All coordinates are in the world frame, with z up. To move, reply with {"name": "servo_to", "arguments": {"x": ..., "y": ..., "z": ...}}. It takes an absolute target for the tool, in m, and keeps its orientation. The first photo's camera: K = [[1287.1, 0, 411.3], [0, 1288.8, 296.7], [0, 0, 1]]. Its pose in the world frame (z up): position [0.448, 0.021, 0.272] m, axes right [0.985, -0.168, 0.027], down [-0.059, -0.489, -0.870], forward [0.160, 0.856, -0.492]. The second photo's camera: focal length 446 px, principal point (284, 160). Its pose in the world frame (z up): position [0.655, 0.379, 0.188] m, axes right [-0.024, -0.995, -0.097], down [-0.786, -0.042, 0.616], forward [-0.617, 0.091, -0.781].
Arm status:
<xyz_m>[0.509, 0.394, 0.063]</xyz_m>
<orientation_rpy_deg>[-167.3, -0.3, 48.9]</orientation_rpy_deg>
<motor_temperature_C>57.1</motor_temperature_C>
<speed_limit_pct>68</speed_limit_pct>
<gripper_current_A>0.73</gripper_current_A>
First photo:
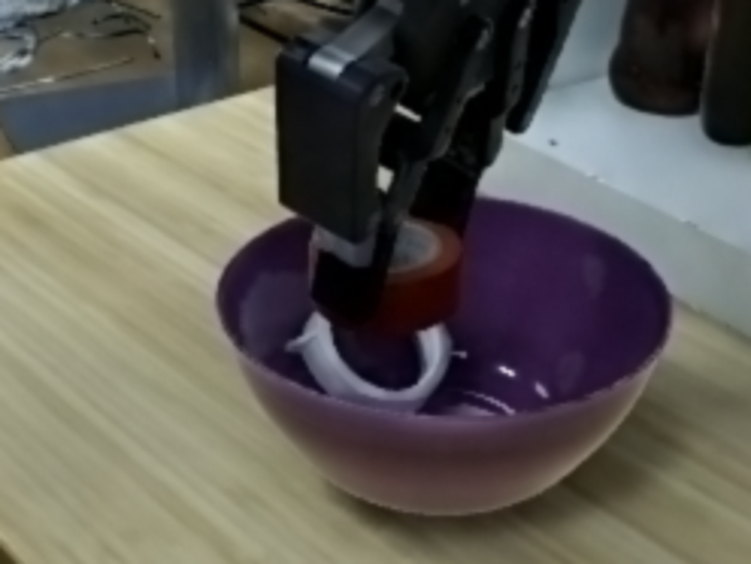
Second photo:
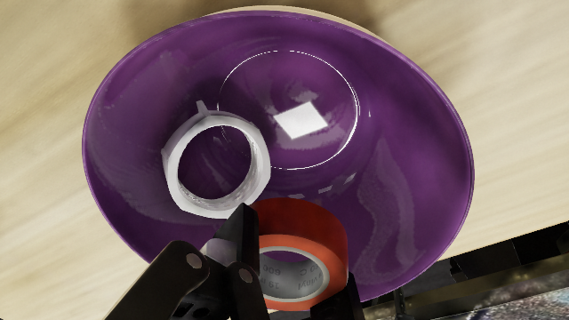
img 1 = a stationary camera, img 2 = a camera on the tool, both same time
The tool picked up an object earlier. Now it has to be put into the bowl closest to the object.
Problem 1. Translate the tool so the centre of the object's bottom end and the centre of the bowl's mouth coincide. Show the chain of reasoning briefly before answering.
Now at [0.509, 0.394, 0.063]
Move by [0.021, 0.006, -0.002]
x: 0.509 + 0.021 = 0.530
y: 0.394 + 0.006 = 0.400
z: 0.063 - 0.002 = 0.061
Answer: {"name": "servo_to", "arguments": {"x": 0.530, "y": 0.400, "z": 0.061}}
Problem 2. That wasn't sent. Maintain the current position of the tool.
{"name": "servo_to", "arguments": {"x": 0.509, "y": 0.394, "z": 0.063}}
